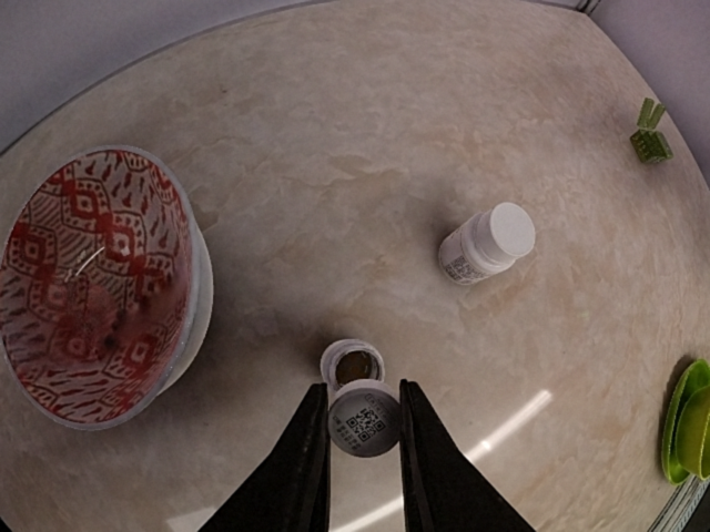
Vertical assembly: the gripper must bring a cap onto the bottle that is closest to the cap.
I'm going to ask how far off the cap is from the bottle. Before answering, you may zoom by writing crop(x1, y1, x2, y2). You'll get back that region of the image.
crop(290, 310, 460, 480)
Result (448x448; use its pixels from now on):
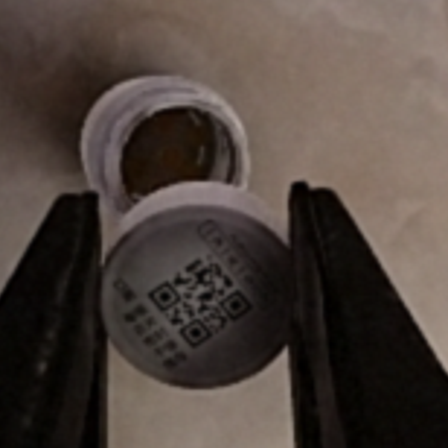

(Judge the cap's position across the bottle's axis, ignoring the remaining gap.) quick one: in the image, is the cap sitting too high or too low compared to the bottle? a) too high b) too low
b

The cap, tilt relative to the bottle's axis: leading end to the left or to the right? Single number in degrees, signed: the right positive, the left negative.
+10

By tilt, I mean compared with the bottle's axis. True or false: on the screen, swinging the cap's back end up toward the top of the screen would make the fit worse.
False
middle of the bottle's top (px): [182, 167]
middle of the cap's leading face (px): [201, 273]
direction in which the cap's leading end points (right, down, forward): [0.05, 0.15, 0.99]

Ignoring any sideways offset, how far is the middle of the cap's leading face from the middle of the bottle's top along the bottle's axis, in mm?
Unclear from nearly end-on: roughly 15 to 29 mm. A side view would help.
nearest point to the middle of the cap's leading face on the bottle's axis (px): [203, 181]
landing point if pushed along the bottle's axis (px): [180, 246]
